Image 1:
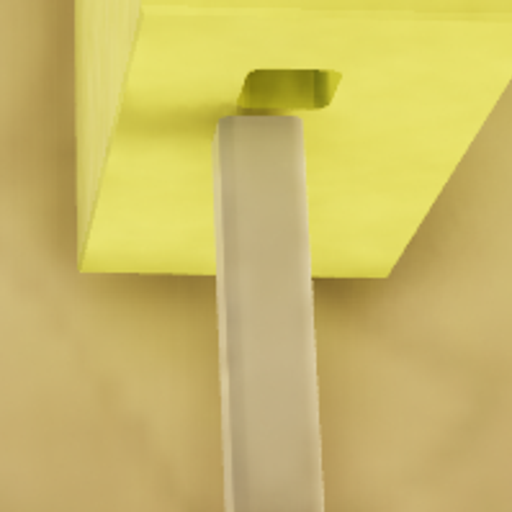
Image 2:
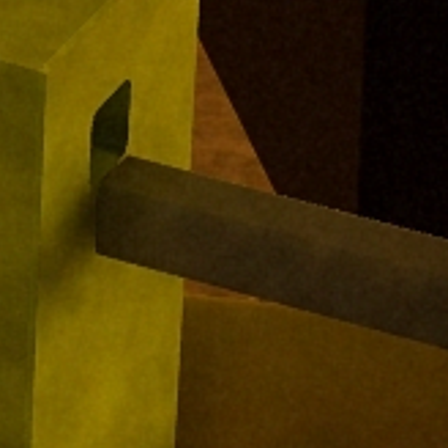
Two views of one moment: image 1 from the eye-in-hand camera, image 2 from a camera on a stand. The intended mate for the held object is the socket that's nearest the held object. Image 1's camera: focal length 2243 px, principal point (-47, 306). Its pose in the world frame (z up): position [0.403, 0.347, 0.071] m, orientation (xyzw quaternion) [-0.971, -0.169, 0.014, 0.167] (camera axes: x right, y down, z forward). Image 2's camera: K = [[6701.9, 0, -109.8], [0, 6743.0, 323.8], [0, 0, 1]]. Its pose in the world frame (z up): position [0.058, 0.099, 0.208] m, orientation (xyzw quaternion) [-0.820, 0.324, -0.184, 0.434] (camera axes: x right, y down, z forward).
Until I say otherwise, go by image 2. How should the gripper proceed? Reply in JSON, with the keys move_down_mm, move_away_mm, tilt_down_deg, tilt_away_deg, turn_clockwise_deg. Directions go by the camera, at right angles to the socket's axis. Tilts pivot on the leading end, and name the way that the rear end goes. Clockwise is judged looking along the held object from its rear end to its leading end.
{"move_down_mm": -5.7, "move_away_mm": -1.8, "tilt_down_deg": 1, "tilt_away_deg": 1, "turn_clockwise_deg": 2}
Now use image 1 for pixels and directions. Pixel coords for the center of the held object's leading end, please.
(256, 133)
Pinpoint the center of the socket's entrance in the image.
(288, 89)
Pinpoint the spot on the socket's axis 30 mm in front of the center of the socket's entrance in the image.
(304, 447)
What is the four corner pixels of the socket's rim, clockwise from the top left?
(248, 68), (345, 70), (327, 110), (234, 108)
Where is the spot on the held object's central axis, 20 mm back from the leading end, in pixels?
(267, 361)
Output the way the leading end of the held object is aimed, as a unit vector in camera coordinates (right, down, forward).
[0.01, -0.94, 0.35]
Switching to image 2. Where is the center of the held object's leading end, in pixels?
(113, 204)
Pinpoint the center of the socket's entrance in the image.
(110, 133)
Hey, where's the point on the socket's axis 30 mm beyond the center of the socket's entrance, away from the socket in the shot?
(435, 228)
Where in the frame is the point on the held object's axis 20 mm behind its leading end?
(329, 262)
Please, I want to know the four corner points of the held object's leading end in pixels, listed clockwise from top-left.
(131, 149), (131, 218), (95, 260), (95, 190)
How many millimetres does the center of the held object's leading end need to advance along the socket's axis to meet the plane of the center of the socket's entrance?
1.5 mm
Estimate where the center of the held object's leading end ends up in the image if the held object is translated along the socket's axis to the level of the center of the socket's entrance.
(98, 200)
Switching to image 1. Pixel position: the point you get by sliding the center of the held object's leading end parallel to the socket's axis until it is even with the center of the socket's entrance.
(256, 117)
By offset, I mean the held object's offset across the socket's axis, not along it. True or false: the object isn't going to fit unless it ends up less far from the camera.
True
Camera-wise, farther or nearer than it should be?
Farther
